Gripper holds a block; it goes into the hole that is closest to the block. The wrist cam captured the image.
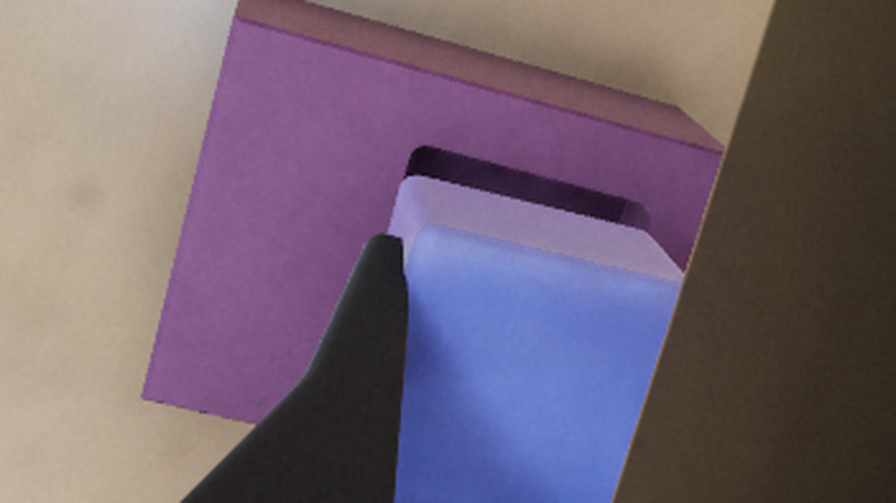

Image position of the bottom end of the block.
(493, 329)
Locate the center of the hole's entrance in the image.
(499, 299)
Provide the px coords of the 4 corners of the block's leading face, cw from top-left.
(402, 169), (653, 230), (578, 478), (336, 427)
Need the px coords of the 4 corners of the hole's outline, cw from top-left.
(414, 141), (656, 207), (577, 445), (344, 390)
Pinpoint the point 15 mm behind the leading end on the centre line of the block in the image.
(510, 371)
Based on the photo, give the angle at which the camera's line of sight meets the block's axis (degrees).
18
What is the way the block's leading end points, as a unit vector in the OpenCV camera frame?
[-0.13, -0.30, 0.94]
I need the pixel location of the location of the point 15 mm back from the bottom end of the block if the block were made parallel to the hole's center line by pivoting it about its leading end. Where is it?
(509, 375)
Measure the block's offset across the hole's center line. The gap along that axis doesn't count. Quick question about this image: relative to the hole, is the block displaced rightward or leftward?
It's displaced leftward.
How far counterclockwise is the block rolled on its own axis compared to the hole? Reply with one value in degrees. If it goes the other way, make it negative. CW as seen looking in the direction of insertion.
1
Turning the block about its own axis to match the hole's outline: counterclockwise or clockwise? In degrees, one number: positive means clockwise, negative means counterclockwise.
1
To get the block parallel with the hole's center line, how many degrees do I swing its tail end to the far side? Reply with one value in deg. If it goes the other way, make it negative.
1
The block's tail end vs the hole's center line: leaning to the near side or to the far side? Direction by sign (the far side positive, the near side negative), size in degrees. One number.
-1
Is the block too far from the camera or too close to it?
Too close to the camera, by 5.8 mm.
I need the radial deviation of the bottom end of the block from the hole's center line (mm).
6.1
